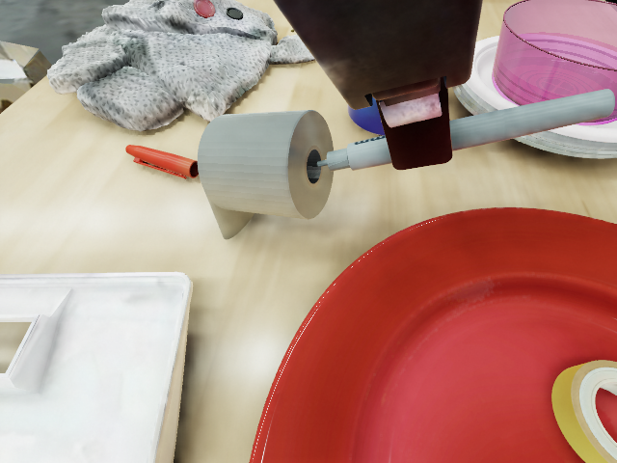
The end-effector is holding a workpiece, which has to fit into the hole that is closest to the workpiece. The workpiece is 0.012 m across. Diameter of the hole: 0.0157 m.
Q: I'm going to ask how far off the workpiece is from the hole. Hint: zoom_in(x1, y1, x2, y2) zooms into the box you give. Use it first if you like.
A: zoom_in(280, 110, 390, 220)
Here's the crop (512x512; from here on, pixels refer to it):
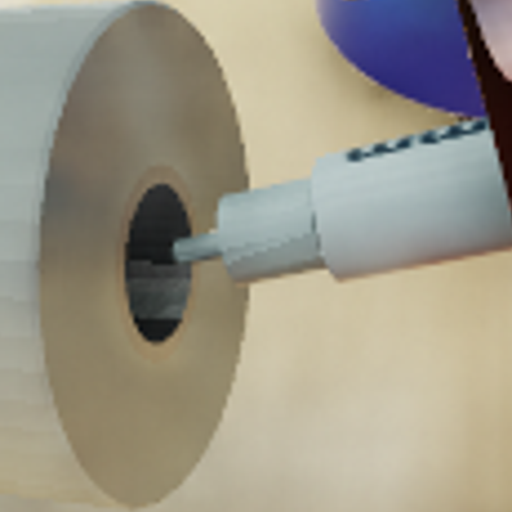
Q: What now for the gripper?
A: Tilt the workpiece's tail end 13 degrees toward the bottom of the picture and 4 degrees nearer to the camera, pivoting on its leading end. Then push it straight in.
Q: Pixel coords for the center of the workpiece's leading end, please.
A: (172, 254)
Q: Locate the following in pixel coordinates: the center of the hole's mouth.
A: (160, 264)
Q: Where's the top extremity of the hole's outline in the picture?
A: (163, 183)
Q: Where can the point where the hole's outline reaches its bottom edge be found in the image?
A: (157, 344)
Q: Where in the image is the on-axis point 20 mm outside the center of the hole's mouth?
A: (350, 271)
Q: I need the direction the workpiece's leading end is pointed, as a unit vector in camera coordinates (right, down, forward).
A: [-0.90, 0.10, 0.41]
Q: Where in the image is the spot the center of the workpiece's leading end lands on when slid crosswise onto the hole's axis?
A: (171, 265)
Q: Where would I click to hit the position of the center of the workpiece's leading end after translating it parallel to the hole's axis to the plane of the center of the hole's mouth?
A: (161, 253)
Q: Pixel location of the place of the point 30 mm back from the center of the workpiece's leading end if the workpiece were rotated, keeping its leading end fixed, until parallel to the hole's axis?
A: (468, 264)
